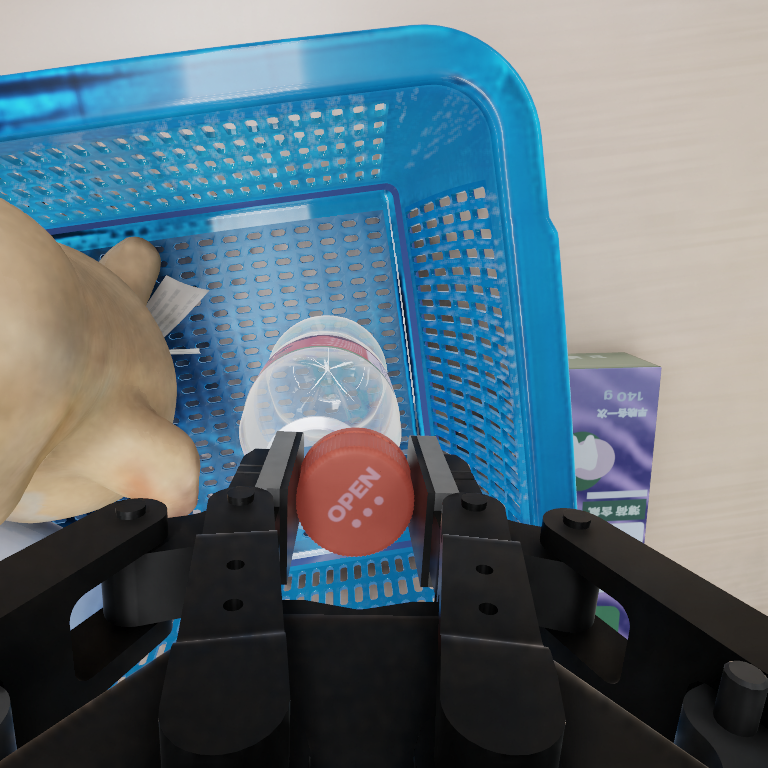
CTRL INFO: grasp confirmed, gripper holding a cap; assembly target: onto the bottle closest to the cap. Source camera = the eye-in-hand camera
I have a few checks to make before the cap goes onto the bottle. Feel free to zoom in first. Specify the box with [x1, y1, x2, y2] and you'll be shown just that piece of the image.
[190, 240, 530, 580]
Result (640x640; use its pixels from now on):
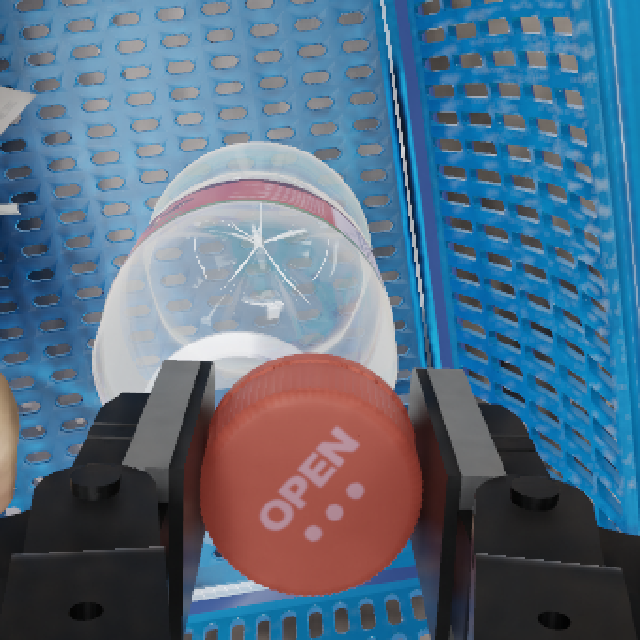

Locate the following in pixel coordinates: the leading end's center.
[310, 453]

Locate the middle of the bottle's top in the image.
[239, 431]

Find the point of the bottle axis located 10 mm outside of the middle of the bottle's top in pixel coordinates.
[236, 456]

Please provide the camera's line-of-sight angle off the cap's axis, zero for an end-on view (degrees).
22°

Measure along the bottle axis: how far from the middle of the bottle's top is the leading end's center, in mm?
22.3 mm

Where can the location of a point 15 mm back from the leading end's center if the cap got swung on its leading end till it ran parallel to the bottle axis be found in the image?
[313, 500]

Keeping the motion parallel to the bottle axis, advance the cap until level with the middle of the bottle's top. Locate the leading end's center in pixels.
[308, 398]

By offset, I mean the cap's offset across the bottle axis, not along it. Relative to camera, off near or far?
Near

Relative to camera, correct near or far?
Far

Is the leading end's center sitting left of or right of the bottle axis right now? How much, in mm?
Right, 10.6 mm

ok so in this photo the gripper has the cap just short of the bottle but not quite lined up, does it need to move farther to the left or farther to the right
farther to the left

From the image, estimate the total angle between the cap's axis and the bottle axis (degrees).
1°
